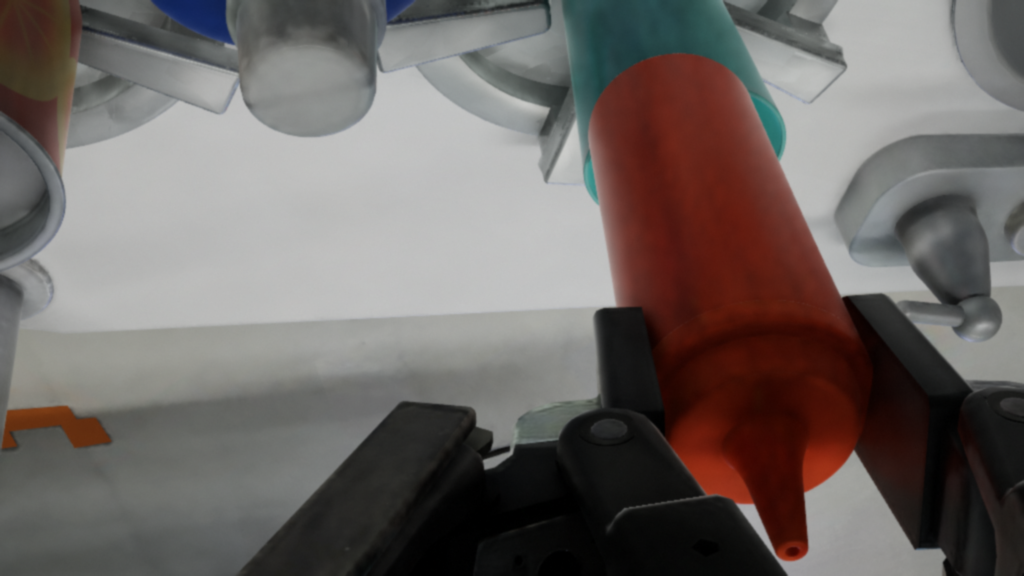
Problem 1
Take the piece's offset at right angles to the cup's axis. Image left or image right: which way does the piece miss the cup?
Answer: Image left

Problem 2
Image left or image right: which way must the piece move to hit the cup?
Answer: Image right

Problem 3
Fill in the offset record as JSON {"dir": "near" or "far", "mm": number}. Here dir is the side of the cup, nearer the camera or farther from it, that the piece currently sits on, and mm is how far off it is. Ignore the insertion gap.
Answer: {"dir": "near", "mm": 25.2}

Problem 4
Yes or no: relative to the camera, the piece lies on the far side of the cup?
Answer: No

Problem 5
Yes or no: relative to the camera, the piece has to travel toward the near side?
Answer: No

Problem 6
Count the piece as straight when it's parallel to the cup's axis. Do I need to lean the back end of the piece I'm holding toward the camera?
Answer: No.

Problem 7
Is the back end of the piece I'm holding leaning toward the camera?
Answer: Yes.
